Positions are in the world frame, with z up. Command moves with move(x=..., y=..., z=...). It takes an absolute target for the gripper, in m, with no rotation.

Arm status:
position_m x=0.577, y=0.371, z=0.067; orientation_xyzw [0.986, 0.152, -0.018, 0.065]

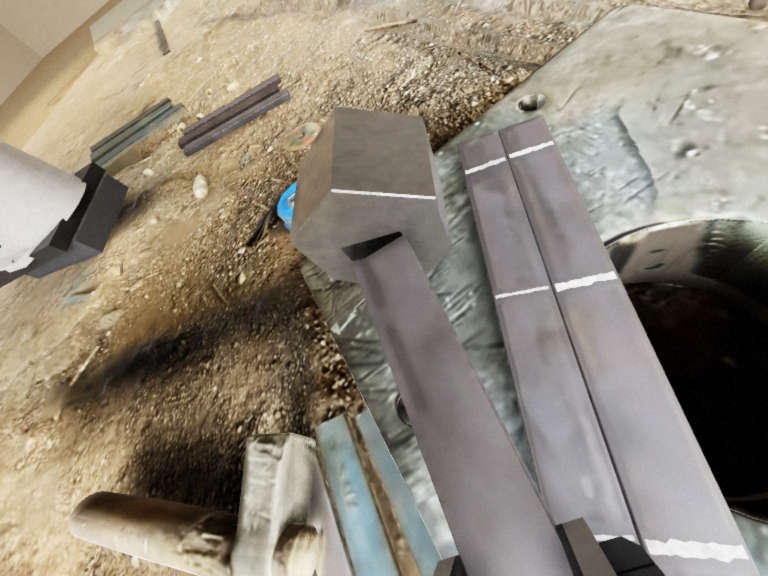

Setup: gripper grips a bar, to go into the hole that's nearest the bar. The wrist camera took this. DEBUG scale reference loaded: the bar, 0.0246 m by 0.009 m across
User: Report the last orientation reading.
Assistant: [0.986, 0.152, -0.018, 0.065]

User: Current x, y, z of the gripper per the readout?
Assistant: x=0.577, y=0.371, z=0.067
